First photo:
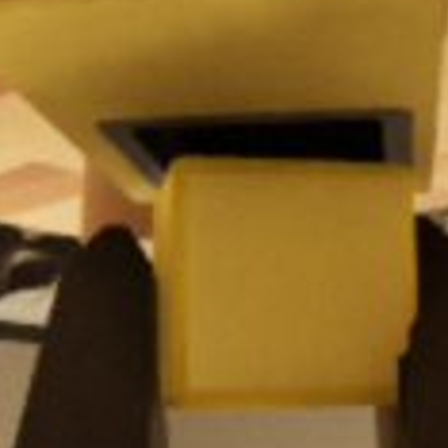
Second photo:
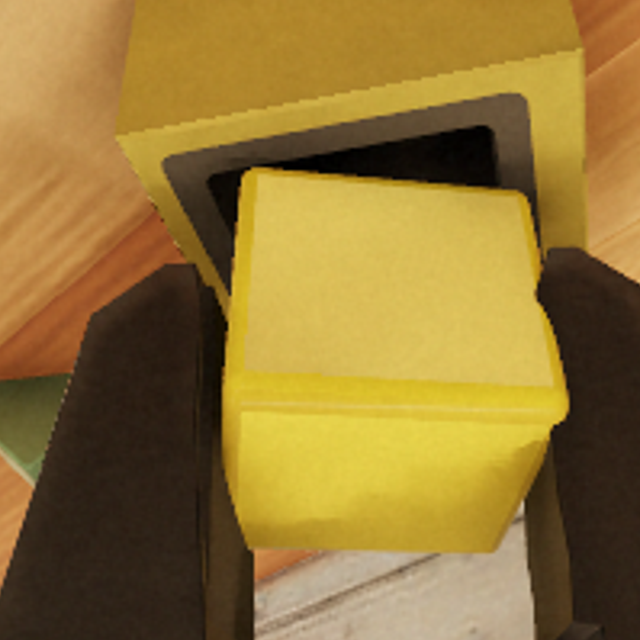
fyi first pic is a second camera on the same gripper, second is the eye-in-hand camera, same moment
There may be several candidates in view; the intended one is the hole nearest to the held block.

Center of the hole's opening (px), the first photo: x=269, y=158
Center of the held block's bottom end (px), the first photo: x=273, y=180
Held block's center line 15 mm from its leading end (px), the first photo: x=274, y=294
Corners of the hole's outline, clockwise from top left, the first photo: x=127, y=129, x=381, y=118, x=386, y=183, x=181, y=190
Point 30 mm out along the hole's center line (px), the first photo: x=269, y=386
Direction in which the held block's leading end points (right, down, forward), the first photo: [-0.03, -0.99, 0.13]
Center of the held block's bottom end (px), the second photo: x=371, y=265
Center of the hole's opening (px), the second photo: x=374, y=243
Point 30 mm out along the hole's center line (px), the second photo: x=390, y=474
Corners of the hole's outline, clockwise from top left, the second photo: x=201, y=175, x=493, y=122, x=517, y=298, x=281, y=337
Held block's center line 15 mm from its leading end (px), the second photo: x=375, y=370
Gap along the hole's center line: 3 mm
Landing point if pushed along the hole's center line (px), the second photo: x=370, y=245
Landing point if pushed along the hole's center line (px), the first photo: x=273, y=157
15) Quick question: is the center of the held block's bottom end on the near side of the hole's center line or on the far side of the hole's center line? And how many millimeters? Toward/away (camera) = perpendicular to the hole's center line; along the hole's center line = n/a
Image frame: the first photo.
0 mm
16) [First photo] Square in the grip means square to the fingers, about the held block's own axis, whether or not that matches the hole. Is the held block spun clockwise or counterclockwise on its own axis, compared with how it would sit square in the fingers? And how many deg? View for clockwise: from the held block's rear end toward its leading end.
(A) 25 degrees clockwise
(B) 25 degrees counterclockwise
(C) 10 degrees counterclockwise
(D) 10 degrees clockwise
D
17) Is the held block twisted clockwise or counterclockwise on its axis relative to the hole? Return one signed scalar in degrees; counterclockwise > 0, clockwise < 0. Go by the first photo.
-19
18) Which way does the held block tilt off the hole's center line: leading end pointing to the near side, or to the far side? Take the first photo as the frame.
Near side
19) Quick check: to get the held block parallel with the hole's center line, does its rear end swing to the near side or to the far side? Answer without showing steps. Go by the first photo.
Near side
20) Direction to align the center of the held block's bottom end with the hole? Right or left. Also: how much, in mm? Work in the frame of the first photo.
Left, 1 mm
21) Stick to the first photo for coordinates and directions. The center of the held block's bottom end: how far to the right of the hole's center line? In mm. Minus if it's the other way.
+1
